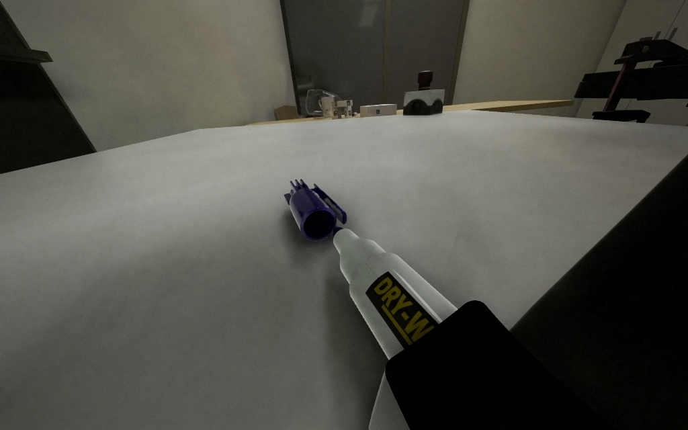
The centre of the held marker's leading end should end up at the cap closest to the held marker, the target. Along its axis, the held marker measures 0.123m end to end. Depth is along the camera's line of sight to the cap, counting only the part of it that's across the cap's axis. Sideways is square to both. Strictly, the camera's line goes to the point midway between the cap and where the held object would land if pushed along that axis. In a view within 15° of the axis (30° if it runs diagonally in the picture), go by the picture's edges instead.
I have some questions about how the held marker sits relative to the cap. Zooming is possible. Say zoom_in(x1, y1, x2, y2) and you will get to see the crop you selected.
zoom_in(250, 170, 390, 310)
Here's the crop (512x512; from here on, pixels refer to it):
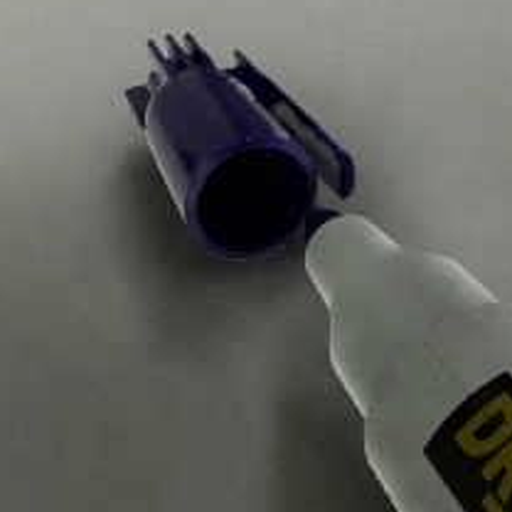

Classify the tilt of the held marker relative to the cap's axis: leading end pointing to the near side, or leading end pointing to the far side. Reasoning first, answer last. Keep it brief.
If it were straight, the held marker would be seen about 38° from end-on
It's seen about 34° from end-on
Its rear end leans 38 - 34 = 4° to the near side, so its leading end points to the far side
Answer: far side

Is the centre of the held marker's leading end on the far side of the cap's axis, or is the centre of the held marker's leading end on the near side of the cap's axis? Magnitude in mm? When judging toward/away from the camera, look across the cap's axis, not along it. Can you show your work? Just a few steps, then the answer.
Leading end at (312, 214), cap at (254, 200)
Gap along the axis ≈ 11.2 mm
Pushed straight in, it lands at (273, 165)
Its miss has a component of 17.7 px to the near side
Scale that way ≈ 7.55 px/mm
Offset = 17.7 / 7.55 = 2.3 mm
Answer: near side, 2.3 mm

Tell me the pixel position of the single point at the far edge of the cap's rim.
(282, 238)

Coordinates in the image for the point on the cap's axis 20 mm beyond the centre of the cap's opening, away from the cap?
(324, 305)

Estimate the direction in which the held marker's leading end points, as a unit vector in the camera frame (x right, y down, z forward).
[-0.39, -0.38, 0.84]
